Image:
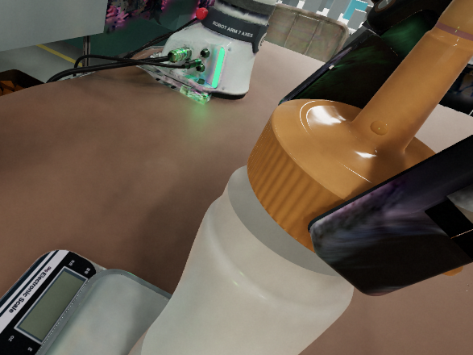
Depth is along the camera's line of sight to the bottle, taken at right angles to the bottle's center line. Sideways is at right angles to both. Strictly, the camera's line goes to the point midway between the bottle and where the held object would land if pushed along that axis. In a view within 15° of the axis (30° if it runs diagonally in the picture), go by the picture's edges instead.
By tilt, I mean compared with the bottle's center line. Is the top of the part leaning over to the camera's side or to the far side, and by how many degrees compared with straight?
To the camera's side, 4 degrees.

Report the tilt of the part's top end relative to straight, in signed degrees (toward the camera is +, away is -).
+4°

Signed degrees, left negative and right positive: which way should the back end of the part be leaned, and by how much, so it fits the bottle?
-3°

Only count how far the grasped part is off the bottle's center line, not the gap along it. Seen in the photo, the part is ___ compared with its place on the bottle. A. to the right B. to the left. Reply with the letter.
A

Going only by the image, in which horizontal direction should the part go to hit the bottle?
Leftward
